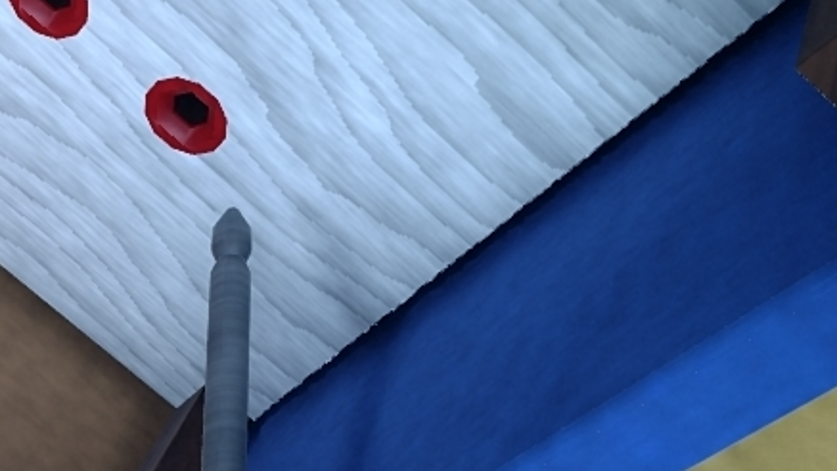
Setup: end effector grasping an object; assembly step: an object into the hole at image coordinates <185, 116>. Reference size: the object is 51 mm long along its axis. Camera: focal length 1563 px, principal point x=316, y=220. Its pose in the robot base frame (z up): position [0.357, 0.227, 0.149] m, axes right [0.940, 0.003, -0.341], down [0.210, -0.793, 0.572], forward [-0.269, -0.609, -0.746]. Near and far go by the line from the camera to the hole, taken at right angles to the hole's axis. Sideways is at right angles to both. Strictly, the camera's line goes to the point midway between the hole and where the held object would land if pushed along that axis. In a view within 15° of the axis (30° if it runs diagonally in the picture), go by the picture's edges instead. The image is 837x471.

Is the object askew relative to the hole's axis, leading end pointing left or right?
Left
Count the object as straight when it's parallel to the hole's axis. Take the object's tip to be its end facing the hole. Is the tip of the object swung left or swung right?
It's swung left.
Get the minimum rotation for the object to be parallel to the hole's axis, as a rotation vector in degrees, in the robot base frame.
[-13, -20, 0]
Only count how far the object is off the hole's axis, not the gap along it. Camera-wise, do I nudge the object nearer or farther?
farther
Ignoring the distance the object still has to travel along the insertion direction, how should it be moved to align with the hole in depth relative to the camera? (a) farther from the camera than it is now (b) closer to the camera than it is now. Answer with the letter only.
a
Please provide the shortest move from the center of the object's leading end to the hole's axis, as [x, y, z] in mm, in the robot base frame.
[-13.2, -2.8, 0.0]
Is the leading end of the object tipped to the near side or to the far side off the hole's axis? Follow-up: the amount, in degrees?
Near side, 1°
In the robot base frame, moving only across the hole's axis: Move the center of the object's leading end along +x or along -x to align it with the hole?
-x
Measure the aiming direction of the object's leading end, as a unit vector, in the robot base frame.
[-0.34, 0.22, -0.91]
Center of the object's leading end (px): x=232, y=211
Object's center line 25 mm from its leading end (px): x=225, y=424
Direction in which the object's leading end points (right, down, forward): [-0.01, -0.77, 0.64]
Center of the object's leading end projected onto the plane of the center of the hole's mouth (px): x=295, y=118
